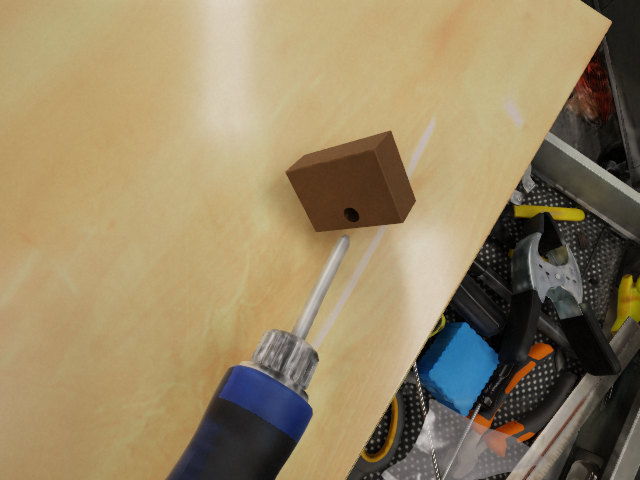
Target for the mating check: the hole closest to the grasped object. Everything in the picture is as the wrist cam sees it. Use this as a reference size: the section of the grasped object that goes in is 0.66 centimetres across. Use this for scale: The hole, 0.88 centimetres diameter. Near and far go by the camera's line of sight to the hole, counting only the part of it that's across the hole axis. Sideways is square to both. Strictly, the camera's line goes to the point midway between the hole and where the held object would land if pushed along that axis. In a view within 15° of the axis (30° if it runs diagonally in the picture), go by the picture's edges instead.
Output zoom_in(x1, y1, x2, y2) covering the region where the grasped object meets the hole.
zoom_in(310, 200, 410, 300)
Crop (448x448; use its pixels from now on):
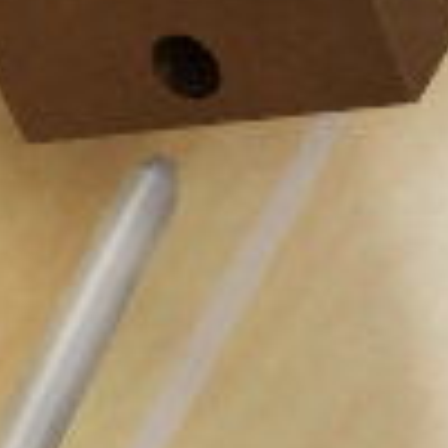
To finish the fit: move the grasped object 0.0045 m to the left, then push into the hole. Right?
No. Swing the grasped object's rear end 7 degrees to the left and 7 degrees nearer to the camera, pivoting on its leading end. Then make that move, and guide it straight in.
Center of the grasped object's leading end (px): (164, 164)
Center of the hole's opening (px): (185, 67)
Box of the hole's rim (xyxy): [150, 34, 221, 99]
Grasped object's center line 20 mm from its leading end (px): (89, 307)
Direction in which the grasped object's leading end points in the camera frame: [0.42, -0.72, 0.55]
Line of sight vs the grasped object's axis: 54 degrees
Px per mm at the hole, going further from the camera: 6.5
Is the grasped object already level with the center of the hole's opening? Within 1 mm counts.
No
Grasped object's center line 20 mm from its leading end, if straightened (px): (79, 282)
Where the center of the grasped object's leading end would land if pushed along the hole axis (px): (219, 88)
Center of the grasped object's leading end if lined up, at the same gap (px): (129, 141)
